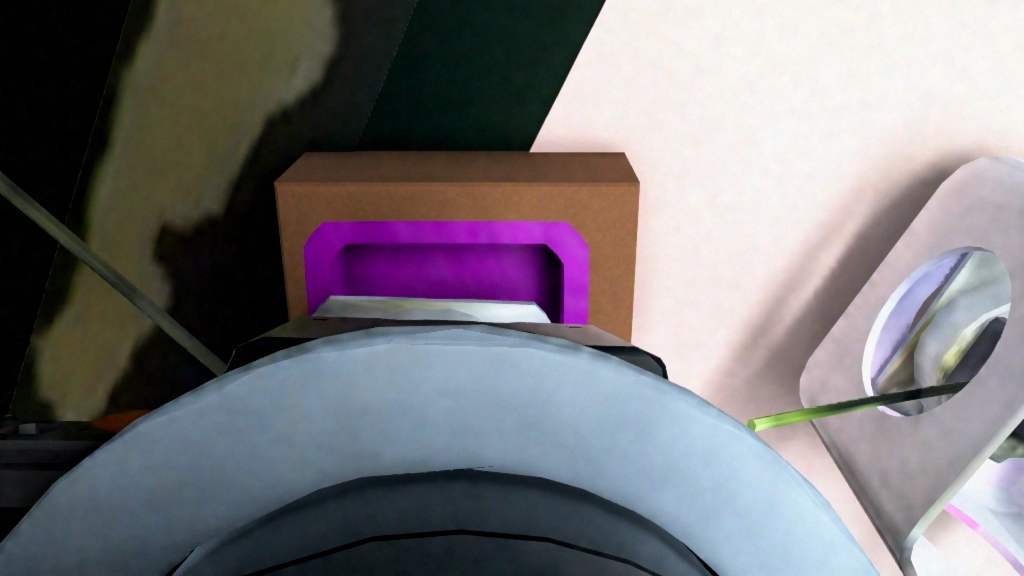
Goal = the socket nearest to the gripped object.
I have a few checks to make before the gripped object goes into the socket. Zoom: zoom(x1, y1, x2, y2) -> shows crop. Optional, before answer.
zoom(200, 106, 670, 576)
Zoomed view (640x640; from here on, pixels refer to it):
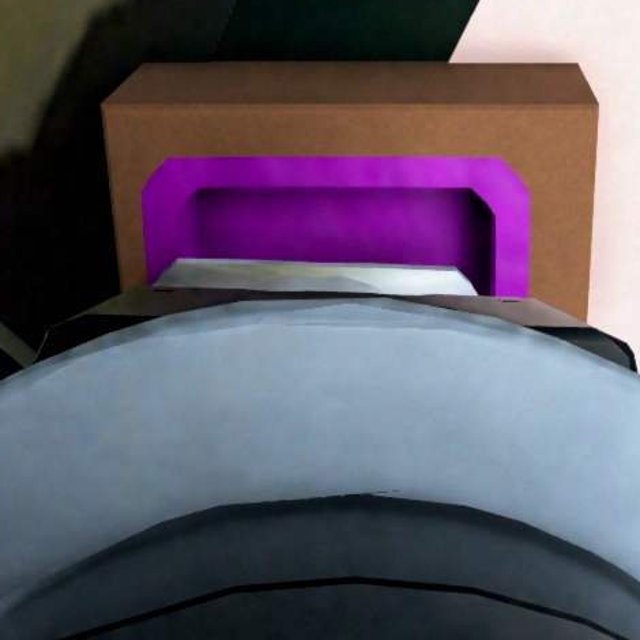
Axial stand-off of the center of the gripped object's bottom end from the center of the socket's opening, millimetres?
9.9 mm
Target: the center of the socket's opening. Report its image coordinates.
(339, 324)
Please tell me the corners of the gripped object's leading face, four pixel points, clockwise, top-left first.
(150, 253), (481, 263), (460, 521), (157, 517)
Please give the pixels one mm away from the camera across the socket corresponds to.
5.3
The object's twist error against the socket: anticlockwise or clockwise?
The twist error is clockwise.
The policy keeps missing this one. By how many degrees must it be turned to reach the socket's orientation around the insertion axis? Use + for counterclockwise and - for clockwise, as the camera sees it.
4°
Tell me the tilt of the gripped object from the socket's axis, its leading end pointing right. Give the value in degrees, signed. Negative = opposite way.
-4
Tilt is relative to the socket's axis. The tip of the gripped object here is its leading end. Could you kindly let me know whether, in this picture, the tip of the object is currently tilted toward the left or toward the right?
The tip is tilted toward the left.
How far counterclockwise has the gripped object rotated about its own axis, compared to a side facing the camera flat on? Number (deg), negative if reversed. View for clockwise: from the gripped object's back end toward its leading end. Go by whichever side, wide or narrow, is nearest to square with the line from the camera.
1
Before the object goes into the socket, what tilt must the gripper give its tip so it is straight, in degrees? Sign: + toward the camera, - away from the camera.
+2°
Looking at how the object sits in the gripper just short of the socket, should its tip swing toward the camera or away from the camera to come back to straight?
Its tip should swing 2° toward the camera.
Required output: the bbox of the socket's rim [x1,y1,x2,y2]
[171, 186, 498, 450]
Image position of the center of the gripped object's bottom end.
(314, 394)
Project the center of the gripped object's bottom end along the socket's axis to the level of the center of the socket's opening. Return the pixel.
(319, 366)
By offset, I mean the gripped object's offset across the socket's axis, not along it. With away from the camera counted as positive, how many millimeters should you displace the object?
-8.5 mm
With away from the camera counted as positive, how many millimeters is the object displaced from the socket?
8.5 mm
